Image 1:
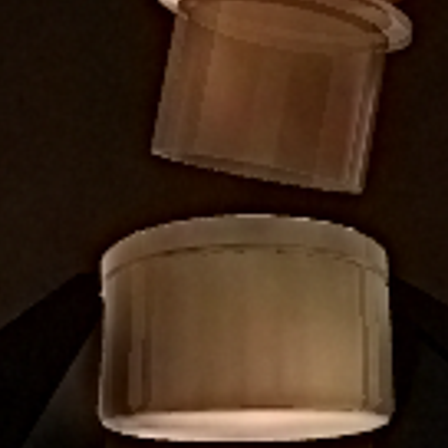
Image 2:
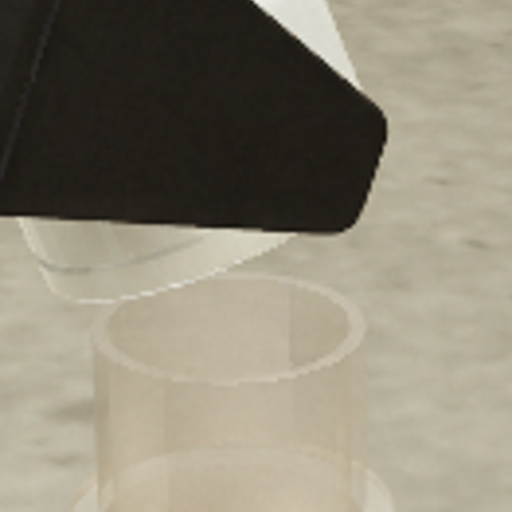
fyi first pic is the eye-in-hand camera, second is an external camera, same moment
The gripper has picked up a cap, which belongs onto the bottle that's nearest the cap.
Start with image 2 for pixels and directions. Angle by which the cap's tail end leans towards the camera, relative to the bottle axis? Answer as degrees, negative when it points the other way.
-5

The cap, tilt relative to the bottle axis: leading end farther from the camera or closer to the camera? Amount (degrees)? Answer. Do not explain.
5° closer

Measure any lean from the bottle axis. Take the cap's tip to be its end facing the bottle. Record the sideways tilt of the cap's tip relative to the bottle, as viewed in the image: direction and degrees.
Right, 21°

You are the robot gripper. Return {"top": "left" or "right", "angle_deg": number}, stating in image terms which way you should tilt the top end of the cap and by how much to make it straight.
{"top": "right", "angle_deg": 21}

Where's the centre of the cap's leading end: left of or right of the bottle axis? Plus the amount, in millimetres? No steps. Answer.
1 mm left

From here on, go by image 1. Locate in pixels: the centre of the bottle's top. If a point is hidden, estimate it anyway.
(256, 172)

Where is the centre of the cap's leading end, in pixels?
(244, 262)

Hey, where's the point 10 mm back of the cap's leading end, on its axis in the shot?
(245, 348)

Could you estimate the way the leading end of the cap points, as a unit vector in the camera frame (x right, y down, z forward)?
[0.02, -0.96, 0.27]

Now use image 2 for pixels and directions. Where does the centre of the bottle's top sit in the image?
(228, 325)

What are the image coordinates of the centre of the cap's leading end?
(217, 216)

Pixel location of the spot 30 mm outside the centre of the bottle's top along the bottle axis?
(220, 5)

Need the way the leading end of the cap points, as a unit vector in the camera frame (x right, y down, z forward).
[0.35, 0.85, 0.39]

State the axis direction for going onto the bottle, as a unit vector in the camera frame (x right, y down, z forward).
[-0.02, 0.88, 0.47]

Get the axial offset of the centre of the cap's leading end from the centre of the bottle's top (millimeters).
10

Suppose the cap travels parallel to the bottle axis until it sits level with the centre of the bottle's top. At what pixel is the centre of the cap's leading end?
(220, 324)

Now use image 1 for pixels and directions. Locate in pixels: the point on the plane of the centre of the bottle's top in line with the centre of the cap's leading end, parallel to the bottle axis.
(261, 172)

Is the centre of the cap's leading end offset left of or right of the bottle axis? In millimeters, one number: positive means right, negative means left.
0

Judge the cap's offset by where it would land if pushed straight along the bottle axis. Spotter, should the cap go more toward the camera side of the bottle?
No

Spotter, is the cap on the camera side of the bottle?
Yes
